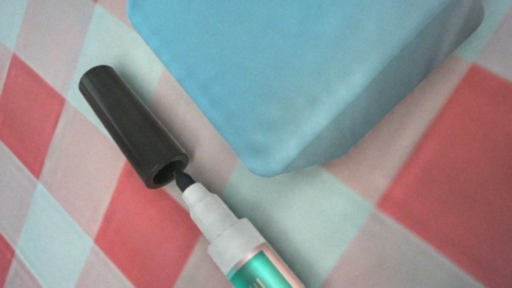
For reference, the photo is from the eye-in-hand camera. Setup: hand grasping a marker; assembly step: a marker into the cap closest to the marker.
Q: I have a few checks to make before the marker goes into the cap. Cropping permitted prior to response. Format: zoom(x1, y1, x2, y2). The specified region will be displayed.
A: zoom(120, 130, 230, 240)
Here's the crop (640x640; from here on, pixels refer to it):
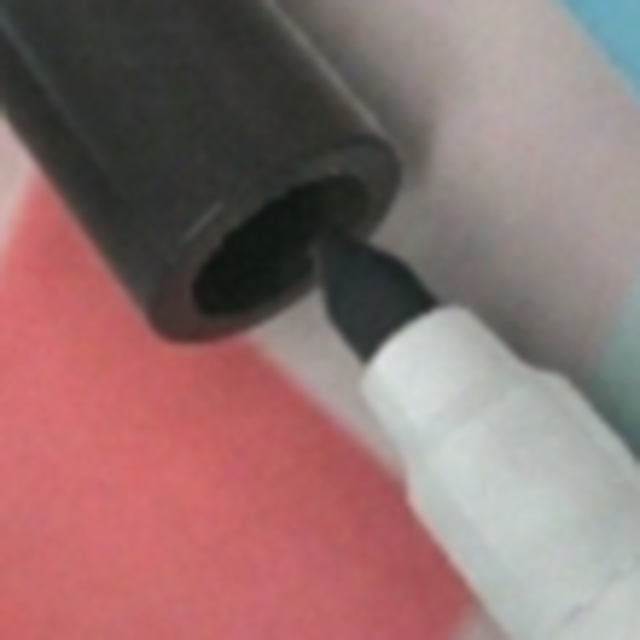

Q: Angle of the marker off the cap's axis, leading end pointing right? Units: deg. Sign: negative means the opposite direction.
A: -1

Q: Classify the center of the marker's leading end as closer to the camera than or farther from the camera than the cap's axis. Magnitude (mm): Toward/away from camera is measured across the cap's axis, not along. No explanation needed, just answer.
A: Closer, 1 mm
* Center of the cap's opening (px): [281, 246]
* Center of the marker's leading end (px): [322, 235]
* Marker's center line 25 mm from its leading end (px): [608, 590]
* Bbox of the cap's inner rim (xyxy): [194, 175, 365, 315]
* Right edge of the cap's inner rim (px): [364, 183]
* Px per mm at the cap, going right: 18.9
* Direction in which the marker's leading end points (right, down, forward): [-0.64, -0.69, 0.34]
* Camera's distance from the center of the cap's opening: 14.0 cm
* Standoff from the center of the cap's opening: 1 mm
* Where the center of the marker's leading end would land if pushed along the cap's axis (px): [308, 218]
